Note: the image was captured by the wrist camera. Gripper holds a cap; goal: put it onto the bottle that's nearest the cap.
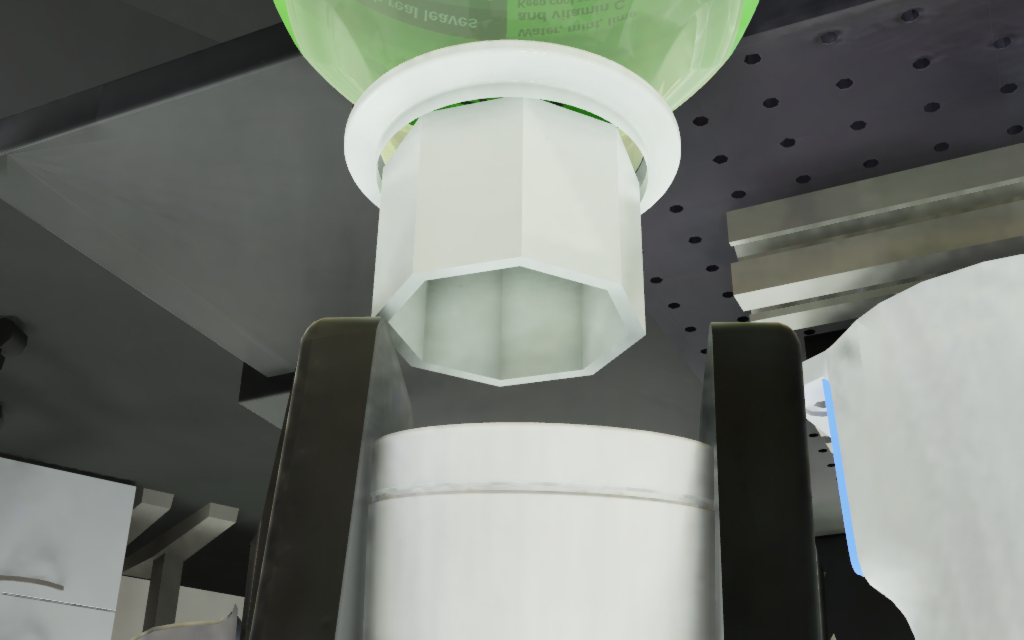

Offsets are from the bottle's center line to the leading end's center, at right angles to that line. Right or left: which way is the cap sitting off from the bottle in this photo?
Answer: right
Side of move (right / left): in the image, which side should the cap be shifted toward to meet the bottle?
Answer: Left
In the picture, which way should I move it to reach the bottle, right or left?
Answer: left
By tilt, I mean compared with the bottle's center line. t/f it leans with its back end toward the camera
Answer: false
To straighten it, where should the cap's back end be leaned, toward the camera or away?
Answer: It should be leaned toward the camera.
